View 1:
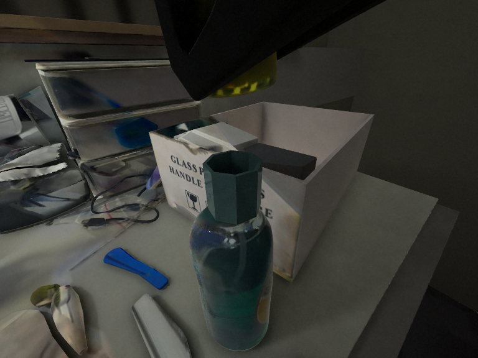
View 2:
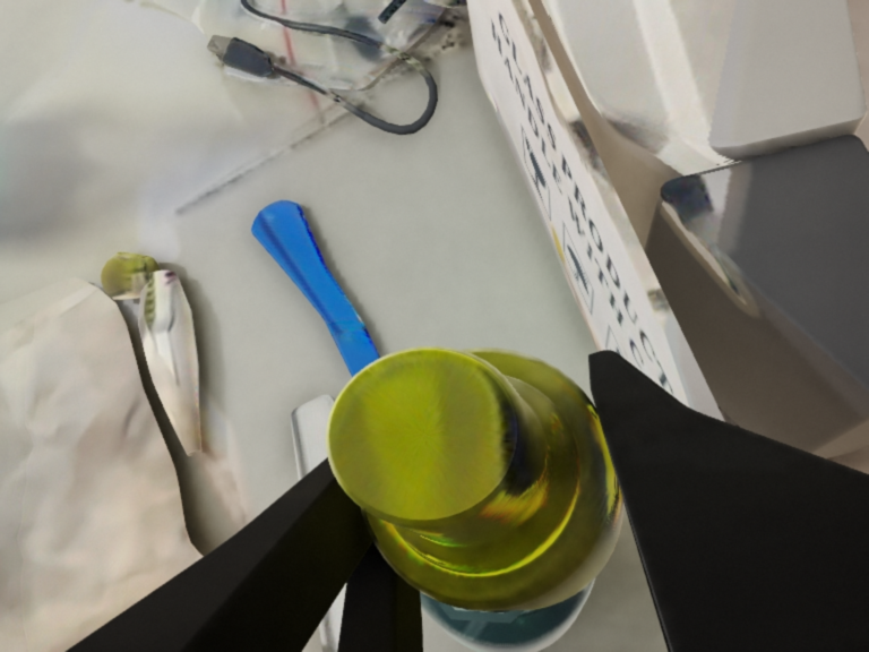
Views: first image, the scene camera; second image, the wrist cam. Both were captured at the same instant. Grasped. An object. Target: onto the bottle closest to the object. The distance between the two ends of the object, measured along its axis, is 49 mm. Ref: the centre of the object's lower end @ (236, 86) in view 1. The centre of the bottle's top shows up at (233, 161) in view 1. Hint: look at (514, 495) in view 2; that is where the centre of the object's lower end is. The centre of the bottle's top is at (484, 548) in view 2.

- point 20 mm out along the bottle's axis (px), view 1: (231, 109)
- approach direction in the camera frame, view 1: [0.02, 0.86, 0.51]
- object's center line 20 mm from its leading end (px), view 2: (485, 477)
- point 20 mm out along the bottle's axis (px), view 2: (477, 538)
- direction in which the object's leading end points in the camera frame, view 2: [0.24, 0.27, 0.93]
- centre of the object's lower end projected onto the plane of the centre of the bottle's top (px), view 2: (516, 515)
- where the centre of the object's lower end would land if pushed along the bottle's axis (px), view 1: (237, 154)

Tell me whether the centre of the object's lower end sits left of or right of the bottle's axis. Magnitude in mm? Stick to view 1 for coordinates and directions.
2 mm right

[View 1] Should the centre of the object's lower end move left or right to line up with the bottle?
left

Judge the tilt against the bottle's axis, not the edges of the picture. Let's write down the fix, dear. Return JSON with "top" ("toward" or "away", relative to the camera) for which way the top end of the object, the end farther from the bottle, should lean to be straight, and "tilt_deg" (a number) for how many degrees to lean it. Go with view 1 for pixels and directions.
{"top": "away", "tilt_deg": 5}

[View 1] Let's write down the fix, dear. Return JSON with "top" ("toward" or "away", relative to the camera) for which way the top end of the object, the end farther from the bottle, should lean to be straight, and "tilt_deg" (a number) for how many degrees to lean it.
{"top": "away", "tilt_deg": 5}

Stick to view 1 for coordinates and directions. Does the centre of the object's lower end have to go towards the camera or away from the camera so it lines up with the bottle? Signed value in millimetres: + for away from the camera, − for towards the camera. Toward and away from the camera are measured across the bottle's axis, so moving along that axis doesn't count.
-7
